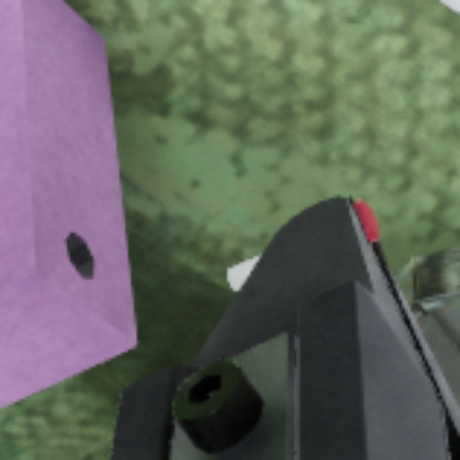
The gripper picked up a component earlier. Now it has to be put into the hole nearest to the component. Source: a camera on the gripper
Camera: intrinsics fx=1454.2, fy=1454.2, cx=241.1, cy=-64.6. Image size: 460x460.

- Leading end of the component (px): (231, 281)
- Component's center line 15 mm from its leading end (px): (365, 220)
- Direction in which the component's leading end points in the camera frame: [-0.85, 0.45, 0.27]
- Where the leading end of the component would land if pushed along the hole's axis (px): (72, 354)
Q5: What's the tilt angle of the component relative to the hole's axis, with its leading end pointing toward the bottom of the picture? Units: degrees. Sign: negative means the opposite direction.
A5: 0
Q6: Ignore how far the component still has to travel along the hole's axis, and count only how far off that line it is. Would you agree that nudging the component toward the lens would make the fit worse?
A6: Yes
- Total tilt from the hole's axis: 1 degree
